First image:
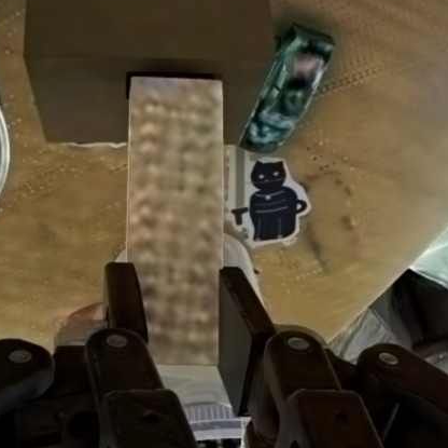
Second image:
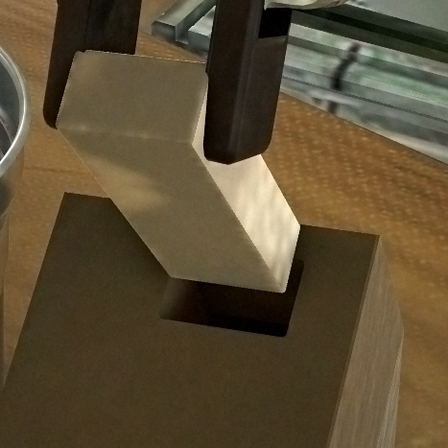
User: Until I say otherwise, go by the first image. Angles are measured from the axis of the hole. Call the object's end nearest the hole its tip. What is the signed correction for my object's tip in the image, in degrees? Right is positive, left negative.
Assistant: -1.8°
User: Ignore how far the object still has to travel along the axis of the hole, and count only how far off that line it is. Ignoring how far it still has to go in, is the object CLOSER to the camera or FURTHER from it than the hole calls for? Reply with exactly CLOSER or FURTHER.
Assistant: CLOSER
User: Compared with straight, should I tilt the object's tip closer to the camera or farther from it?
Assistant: Farther from the camera.
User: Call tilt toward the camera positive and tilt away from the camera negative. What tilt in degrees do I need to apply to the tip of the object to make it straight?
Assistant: -6.6°
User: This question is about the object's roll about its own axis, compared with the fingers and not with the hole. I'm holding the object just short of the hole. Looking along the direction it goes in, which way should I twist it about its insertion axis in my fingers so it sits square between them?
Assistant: Clockwise
